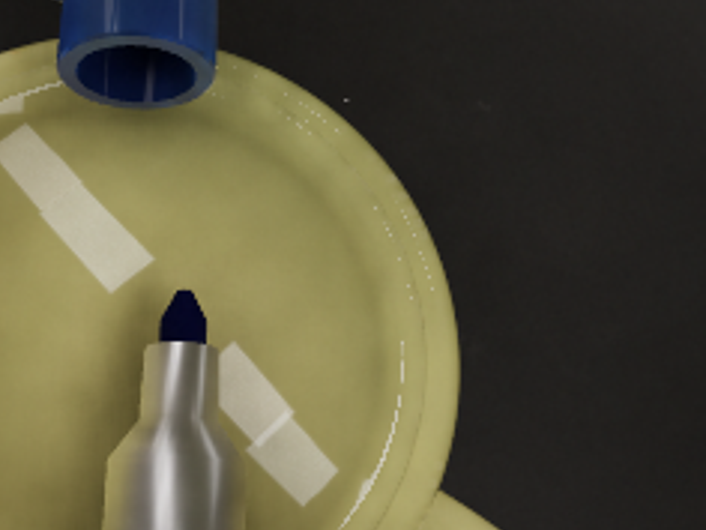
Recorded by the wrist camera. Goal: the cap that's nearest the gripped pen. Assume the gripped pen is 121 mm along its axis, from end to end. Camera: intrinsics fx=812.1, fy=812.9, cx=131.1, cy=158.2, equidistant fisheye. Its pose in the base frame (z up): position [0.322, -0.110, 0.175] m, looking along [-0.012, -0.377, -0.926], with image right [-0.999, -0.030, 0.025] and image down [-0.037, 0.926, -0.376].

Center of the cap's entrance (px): (135, 75)
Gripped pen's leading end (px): (184, 289)
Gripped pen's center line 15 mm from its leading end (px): (178, 439)
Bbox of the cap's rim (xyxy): [76, 45, 196, 102]
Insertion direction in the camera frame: [0.05, -0.92, 0.38]
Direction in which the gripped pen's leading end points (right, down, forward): [0.06, -0.89, 0.45]
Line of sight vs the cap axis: 62°
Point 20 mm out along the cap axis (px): (125, 252)
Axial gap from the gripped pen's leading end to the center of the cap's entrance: 23 mm
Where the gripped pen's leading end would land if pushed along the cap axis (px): (191, 78)
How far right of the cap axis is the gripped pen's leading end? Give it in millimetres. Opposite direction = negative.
6
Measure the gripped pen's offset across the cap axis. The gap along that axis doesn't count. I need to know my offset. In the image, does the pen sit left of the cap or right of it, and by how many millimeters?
Right of it, 6 mm
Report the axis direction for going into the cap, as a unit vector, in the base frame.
[-0.02, -1.00, 0.00]
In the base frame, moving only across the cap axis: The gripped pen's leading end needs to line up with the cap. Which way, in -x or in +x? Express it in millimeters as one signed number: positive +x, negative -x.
6
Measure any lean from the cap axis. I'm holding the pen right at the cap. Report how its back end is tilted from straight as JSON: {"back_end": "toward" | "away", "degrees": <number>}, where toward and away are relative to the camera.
{"back_end": "toward", "degrees": 5}
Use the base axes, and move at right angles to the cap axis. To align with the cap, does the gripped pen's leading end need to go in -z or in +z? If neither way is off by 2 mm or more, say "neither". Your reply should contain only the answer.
neither
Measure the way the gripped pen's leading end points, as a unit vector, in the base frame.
[-0.03, -1.00, -0.08]
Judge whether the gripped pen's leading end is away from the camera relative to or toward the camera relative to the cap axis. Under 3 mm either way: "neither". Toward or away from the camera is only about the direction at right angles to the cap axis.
neither
